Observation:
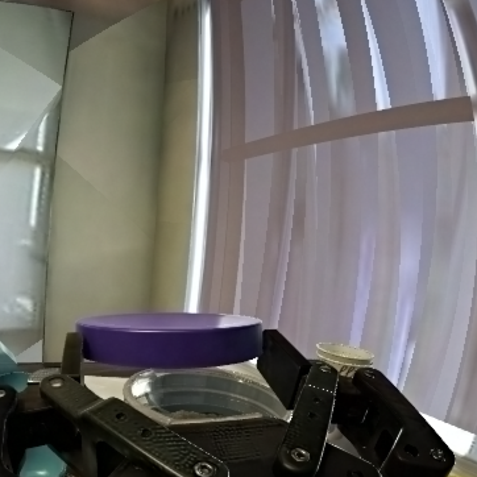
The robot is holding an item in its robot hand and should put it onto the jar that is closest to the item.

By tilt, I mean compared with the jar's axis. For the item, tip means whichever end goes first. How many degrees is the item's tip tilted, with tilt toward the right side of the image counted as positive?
6.7°

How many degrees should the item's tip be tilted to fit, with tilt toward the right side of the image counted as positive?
-6.7°

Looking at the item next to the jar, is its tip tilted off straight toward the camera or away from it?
Its tip is tilted off toward the camera.

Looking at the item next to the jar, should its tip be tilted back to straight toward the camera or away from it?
Its tip should be tilted back away from the camera.

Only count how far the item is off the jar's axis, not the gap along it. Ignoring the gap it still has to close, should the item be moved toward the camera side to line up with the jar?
Yes
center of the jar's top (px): (211, 390)
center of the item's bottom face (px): (168, 347)
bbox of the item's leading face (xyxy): [74, 335, 263, 368]
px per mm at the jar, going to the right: 2.0
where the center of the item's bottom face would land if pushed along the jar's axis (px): (164, 381)
